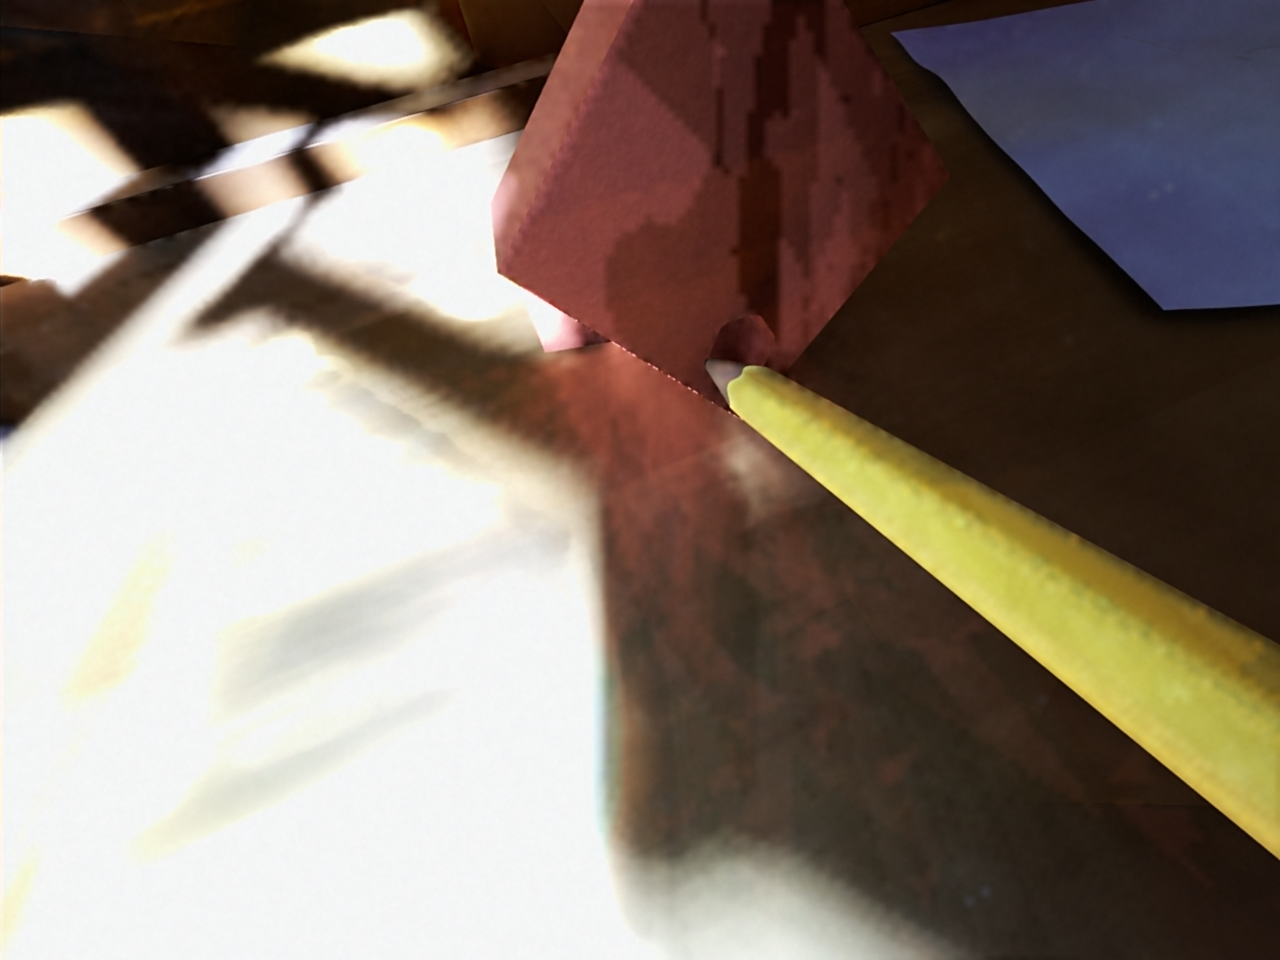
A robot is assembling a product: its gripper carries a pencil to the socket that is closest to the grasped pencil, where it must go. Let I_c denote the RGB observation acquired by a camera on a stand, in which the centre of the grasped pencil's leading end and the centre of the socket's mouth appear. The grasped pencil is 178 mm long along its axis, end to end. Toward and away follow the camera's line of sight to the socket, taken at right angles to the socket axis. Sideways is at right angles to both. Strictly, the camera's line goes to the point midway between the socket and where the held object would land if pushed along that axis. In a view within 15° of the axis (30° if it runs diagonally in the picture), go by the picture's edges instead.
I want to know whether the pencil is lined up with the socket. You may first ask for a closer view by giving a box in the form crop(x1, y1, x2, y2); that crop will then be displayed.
crop(540, 220, 790, 470)
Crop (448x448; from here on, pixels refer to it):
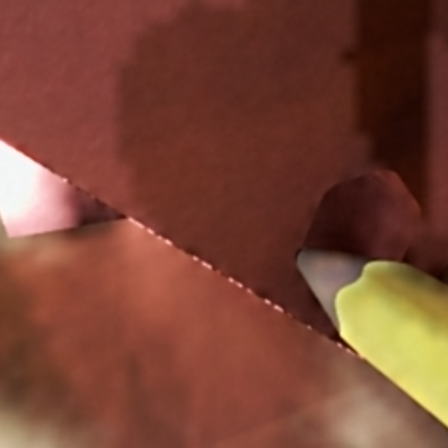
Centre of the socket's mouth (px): (362, 233)
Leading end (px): (302, 255)
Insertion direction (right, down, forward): [-0.26, -0.60, 0.76]
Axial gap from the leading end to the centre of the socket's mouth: 1 mm
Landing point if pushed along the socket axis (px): (298, 251)
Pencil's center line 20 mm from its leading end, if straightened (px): (403, 365)
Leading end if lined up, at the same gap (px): (366, 237)
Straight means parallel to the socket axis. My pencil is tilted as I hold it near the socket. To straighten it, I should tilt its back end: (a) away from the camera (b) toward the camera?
a
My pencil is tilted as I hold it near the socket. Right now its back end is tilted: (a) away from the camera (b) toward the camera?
b
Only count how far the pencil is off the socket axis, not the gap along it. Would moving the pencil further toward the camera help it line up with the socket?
No
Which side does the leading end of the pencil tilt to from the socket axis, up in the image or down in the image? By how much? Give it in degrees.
Down, 6 deg
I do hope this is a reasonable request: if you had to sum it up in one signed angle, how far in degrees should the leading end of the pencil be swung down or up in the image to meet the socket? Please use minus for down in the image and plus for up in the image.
+6°
